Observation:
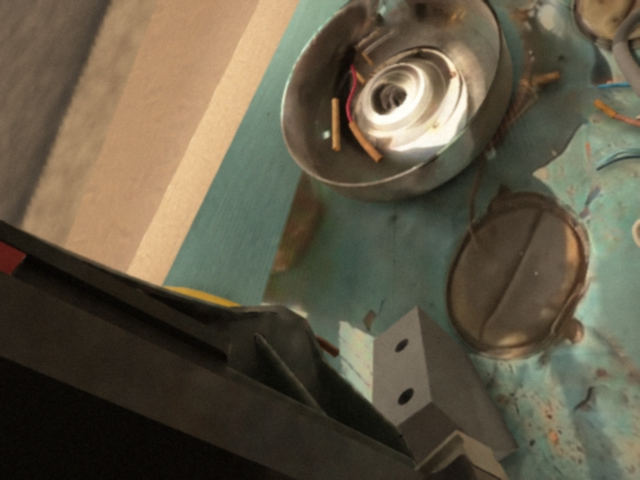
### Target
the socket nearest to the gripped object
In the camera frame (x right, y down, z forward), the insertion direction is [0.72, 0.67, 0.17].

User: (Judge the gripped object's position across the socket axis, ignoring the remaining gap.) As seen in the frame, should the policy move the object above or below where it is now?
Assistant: Above

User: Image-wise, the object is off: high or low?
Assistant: Low

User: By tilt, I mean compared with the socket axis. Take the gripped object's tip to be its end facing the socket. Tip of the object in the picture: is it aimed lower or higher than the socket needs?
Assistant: higher

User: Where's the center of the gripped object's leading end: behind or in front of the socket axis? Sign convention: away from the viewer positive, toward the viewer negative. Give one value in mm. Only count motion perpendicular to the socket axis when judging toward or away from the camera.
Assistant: 5.6

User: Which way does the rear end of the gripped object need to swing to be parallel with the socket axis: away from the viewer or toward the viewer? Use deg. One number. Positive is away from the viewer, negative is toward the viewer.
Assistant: 14

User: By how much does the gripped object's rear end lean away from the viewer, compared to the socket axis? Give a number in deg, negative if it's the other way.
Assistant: -14
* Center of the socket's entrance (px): (405, 396)
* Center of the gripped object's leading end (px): (336, 353)
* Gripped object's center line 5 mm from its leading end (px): (326, 347)
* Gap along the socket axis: 28.3 mm
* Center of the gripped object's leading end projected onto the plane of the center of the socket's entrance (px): (391, 401)
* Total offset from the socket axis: 7.4 mm
